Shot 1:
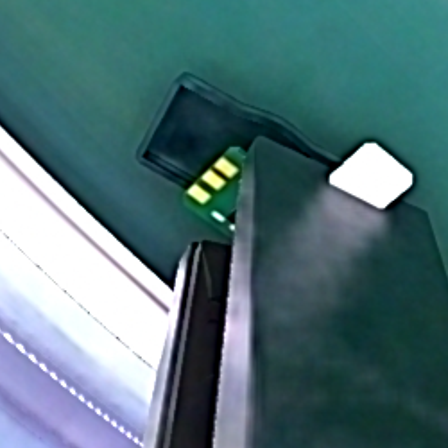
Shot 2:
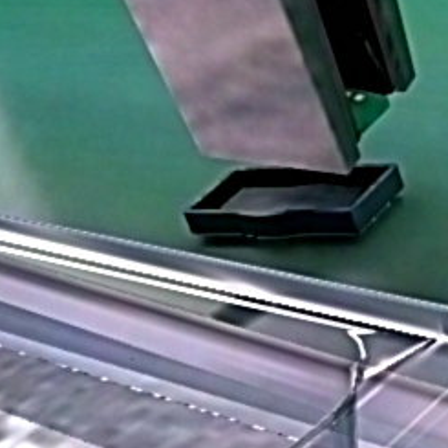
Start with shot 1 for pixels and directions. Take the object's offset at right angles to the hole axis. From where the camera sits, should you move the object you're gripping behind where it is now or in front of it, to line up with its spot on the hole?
In front

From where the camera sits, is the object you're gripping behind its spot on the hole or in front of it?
Behind

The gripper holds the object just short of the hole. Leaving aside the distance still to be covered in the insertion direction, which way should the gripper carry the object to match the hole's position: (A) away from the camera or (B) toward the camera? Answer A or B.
B

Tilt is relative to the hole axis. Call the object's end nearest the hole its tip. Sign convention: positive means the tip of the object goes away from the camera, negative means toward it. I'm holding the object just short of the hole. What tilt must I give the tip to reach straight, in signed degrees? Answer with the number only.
14

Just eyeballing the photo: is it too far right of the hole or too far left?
It's too far right.

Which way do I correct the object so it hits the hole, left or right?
left

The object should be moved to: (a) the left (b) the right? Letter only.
a
